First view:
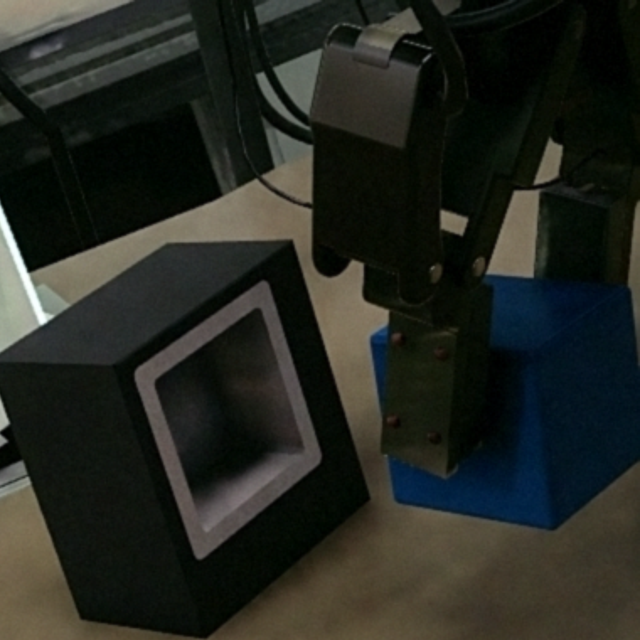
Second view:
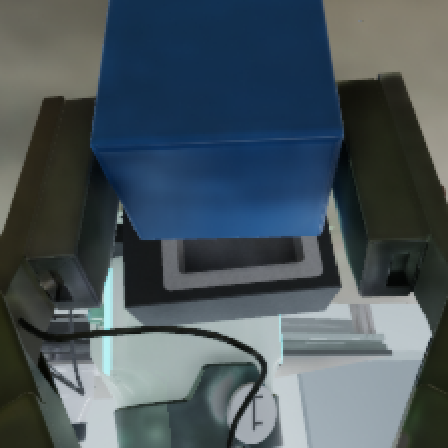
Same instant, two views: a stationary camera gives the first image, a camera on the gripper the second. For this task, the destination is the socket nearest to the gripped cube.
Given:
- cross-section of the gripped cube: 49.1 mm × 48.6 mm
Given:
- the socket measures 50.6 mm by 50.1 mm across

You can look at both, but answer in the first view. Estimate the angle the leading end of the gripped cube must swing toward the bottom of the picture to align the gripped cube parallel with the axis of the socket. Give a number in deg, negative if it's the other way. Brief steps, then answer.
Leading end at (430, 385)
30 mm back along its center line: (527, 398)
If it were straight, that would be at (525, 389)
The difference has a component of 9.2 px toward the bottom of the picture
At about 3.88 px/mm, that's 9.2 / 3.88 = 2.4 mm
Its rear end leans asin(2.4 / 30) = 5° that way, so its leading end points toward the top of the picture
So: 5
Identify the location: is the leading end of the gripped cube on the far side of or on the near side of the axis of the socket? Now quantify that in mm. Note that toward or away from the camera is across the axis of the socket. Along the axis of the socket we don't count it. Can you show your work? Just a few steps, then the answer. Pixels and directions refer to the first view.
The first view: leading end at (430, 385), socket at (232, 418)
The second view: leading end at (227, 161), socket at (234, 208)
Let g be the gap along the axis, d the offset away from the first view's camera, and s the offset downward in the first view
s ≈ -11.5 mm
In the first view it looks 52.5 mm out along the axis: 0.74 g + 0.67 d + 0.01 s = 52.5
In the second view it looks -0.8 mm across the axis (right is positive): -0.89 d + 0.46 s = -0.8
Solving: g = 75.7 mm, d = -5.0 mm
So: Near side, 5.0 mm
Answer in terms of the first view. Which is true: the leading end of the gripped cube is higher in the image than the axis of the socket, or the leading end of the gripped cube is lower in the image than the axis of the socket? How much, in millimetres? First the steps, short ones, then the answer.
Leading end at (430, 385), socket at (232, 418)
Gap along the axis ≈ 75.3 mm
Pushed straight in, it lands at (222, 378)
Its miss has a component of 39.0 px toward the top of the picture
Scale that way ≈ 3.41 px/mm
Offset = 39.0 / 3.41 = 11.4 mm
So: Higher, 11.4 mm
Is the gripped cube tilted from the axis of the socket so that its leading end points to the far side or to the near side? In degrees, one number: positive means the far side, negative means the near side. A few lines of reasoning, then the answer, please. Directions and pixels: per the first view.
If it were straight, the gripped cube would be seen about 53° from end-on
It's seen about 56° from end-on
Its rear end leans 56 - 53 = 3° to the far side, so its leading end points to the near side
So: -3
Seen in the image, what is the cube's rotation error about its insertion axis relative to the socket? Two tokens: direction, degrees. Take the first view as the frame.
clockwise 5
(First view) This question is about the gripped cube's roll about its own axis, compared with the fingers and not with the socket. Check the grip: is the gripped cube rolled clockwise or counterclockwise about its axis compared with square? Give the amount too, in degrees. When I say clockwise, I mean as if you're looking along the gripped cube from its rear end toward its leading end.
Clockwise, 2°
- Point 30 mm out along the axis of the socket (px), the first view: (310, 422)
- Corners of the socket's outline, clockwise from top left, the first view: (152, 381), (260, 304), (306, 452), (204, 534)
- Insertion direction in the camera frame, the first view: [-0.70, -0.03, 0.71]
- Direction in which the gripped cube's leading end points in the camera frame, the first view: [-0.73, -0.11, 0.67]
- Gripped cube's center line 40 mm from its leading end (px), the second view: (216, 73)
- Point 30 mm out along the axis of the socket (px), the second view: (232, 181)
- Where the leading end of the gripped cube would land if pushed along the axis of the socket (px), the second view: (235, 237)
